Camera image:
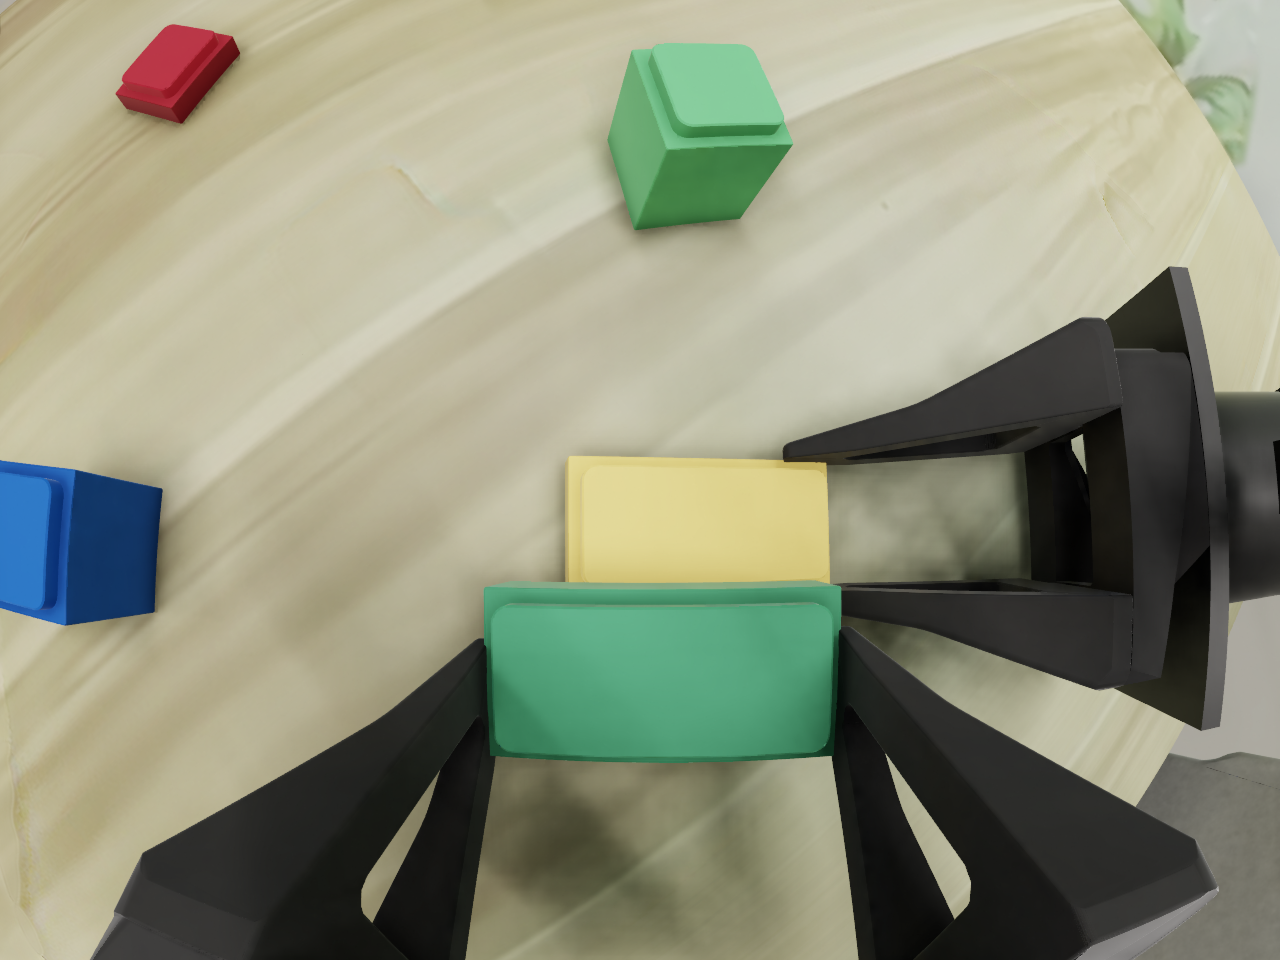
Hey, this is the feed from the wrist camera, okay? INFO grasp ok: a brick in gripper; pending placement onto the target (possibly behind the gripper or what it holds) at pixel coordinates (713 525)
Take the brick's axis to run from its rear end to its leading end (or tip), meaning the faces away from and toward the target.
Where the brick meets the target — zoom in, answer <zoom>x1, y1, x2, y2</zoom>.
<zoom>250, 290, 920, 960</zoom>
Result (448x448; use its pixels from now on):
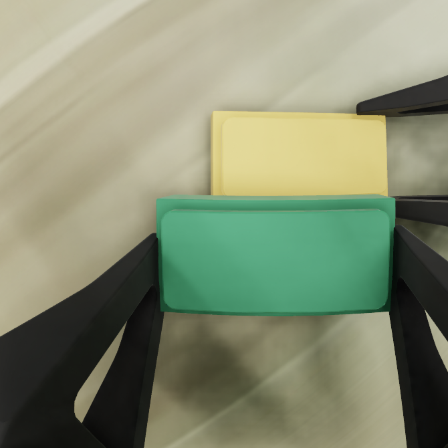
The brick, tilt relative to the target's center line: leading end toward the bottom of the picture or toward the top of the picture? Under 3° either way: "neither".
up
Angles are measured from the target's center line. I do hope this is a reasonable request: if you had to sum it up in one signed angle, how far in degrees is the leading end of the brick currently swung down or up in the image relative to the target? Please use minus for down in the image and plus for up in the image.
+4°
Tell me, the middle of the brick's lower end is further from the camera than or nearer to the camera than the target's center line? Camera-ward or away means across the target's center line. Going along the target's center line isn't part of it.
nearer
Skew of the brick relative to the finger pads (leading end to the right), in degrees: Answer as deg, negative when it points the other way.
0
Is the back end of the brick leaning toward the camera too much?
Yes
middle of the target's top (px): [309, 157]
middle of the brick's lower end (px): [275, 246]
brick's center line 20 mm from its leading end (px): [275, 260]
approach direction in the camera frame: [-0.20, 0.11, 0.97]
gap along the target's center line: 8.4 mm
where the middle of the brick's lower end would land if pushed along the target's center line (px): [269, 242]
